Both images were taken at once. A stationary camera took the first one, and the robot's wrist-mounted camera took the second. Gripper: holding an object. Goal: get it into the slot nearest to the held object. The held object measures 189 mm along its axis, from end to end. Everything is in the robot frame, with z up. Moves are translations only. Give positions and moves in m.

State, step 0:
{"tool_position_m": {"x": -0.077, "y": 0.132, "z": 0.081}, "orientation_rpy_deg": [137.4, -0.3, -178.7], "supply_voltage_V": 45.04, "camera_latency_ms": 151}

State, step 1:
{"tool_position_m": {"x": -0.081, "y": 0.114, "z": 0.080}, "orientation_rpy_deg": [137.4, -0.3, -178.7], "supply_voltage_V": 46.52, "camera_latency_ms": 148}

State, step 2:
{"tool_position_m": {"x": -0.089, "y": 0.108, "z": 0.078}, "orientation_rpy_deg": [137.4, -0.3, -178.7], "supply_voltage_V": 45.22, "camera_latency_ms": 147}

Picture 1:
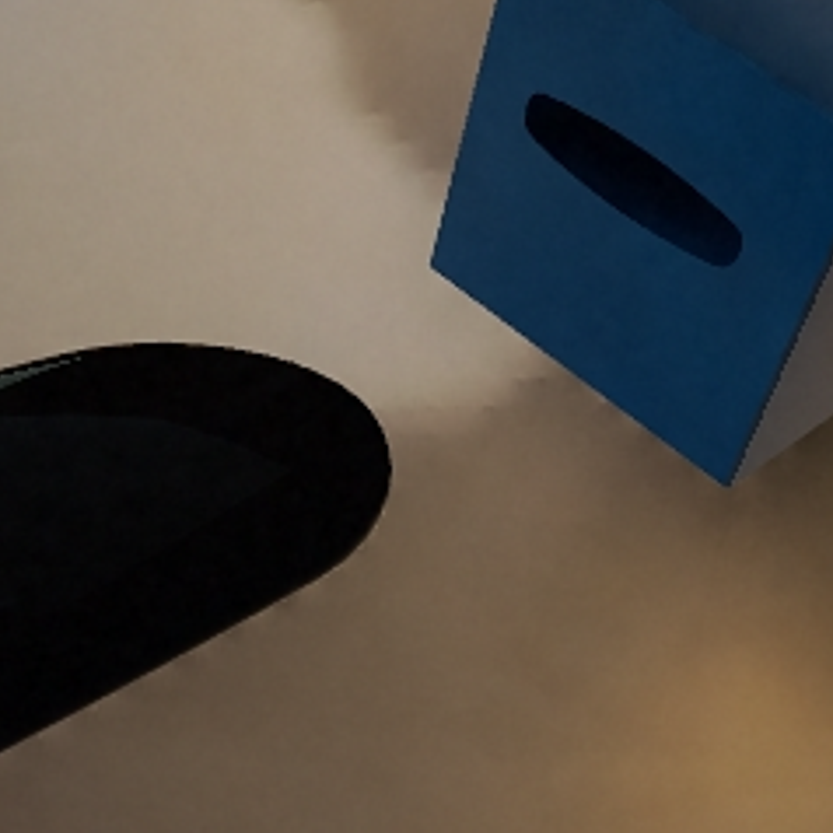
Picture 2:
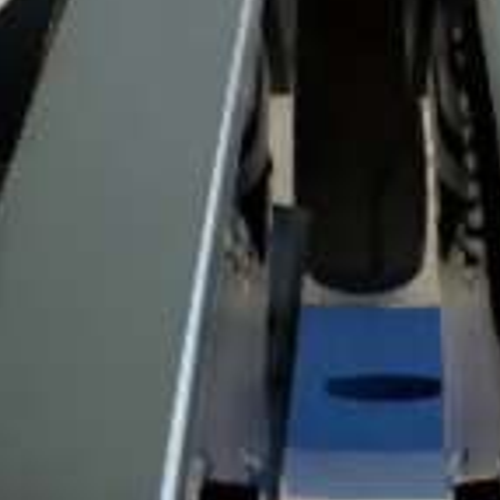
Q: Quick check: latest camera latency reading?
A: 147 ms
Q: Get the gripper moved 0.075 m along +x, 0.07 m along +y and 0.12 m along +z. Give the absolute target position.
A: {"x": -0.014, "y": 0.178, "z": 0.198}
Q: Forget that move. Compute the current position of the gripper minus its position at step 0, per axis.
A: {"x": -0.012, "y": -0.024, "z": -0.003}
